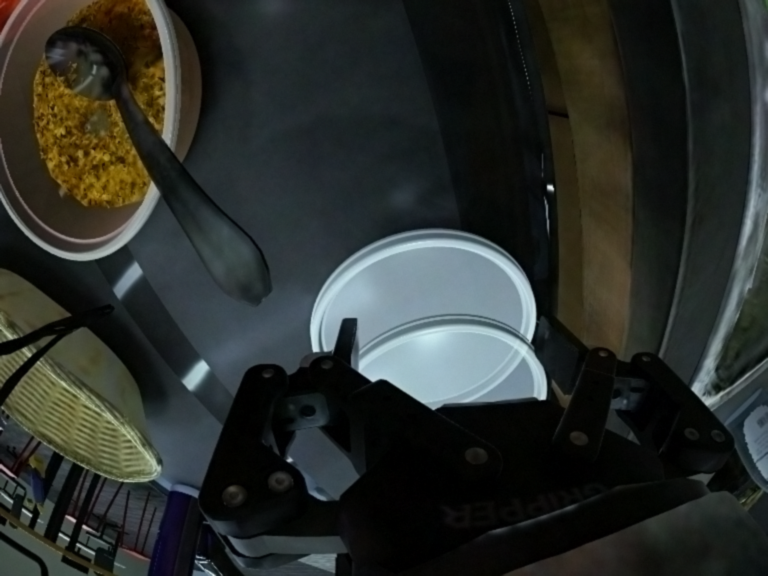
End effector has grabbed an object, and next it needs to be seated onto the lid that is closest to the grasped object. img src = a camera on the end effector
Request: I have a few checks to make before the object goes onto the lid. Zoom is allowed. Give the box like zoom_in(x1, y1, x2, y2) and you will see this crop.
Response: zoom_in(250, 126, 700, 576)
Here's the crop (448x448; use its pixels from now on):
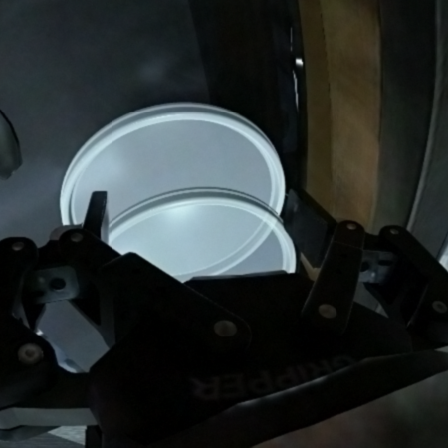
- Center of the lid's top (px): (177, 218)
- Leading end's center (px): (191, 282)
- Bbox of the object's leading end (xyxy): [82, 187, 292, 344]
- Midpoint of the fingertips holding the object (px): (197, 195)
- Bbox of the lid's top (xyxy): [61, 112, 286, 286]
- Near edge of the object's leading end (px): (170, 191)
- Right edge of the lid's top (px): (286, 191)
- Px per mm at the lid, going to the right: 2.0
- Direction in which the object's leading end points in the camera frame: [-0.02, -0.40, 0.92]
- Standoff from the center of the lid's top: 15.2 mm
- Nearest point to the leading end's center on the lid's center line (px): (182, 239)
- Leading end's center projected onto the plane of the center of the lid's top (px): (186, 262)

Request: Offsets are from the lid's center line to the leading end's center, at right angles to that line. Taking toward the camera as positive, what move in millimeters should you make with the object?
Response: 36.4 mm

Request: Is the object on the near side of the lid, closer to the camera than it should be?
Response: No

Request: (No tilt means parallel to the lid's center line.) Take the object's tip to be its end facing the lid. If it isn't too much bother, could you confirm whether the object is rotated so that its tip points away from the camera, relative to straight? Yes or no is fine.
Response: Yes
